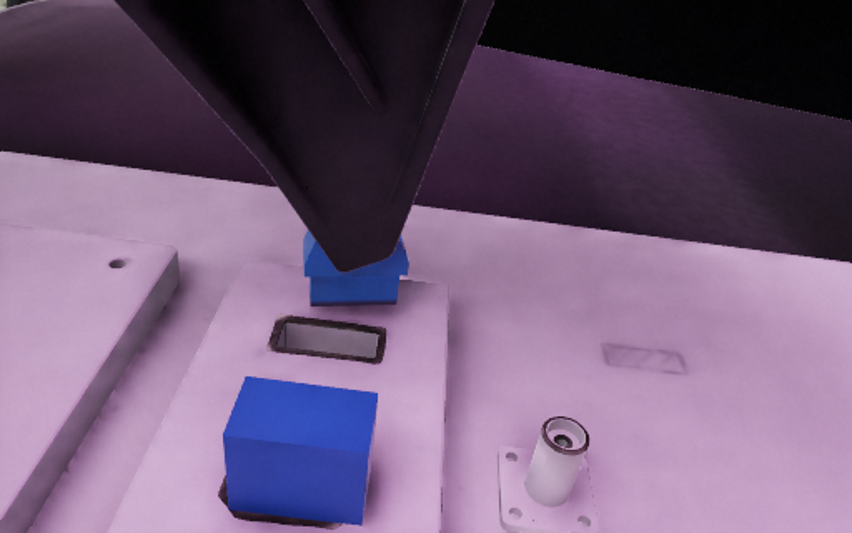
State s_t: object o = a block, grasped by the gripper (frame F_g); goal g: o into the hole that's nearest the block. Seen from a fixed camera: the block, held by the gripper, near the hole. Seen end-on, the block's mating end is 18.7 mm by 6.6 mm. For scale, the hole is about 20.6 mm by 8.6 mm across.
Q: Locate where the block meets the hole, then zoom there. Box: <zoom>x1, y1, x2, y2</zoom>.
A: <zoom>220, 190, 450, 420</zoom>
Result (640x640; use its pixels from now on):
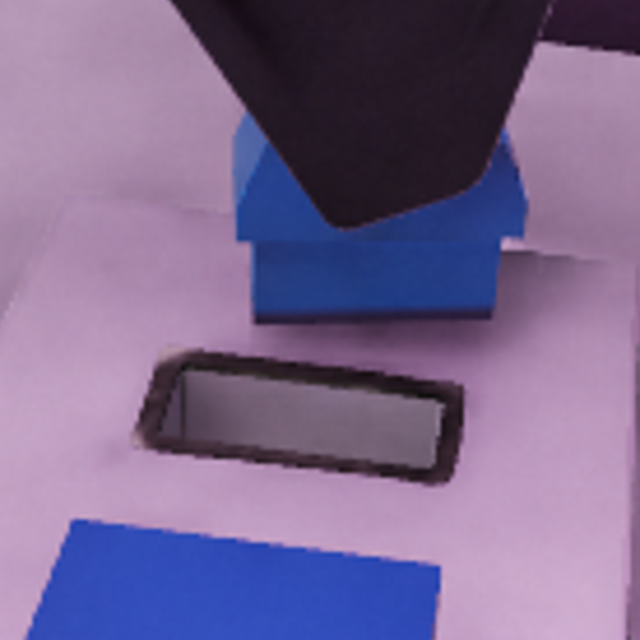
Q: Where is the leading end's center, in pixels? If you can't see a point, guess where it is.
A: (371, 297)
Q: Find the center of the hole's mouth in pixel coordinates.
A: (304, 413)
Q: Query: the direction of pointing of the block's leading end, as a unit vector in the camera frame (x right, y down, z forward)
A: [-0.11, 0.83, 0.55]
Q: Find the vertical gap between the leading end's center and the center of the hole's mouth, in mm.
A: 3.8 mm
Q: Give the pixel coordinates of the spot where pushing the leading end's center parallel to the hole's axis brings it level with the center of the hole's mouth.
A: (368, 335)
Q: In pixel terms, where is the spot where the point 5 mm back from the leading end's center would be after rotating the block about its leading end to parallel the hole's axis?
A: (374, 246)
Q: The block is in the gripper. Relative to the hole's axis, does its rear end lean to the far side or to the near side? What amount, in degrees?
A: far side, 1°
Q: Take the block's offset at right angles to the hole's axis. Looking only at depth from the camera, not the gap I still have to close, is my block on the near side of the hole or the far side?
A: It's on the far side.
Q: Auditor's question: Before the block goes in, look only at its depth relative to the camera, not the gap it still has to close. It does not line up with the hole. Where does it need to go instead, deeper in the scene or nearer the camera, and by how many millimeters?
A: Nearer the camera, 9.7 mm
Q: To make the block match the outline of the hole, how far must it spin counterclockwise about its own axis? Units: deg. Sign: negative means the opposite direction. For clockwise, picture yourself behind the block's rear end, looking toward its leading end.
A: -14
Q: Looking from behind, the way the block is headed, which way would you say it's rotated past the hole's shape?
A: Counterclockwise.
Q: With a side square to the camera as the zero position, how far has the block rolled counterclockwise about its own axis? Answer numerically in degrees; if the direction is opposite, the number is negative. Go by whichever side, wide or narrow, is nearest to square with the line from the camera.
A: 8
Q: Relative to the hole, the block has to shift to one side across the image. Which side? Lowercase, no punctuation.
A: left
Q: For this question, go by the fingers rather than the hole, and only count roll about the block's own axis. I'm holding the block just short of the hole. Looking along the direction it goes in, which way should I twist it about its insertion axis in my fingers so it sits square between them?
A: Clockwise
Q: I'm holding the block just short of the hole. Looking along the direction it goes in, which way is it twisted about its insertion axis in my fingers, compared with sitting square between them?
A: Counterclockwise
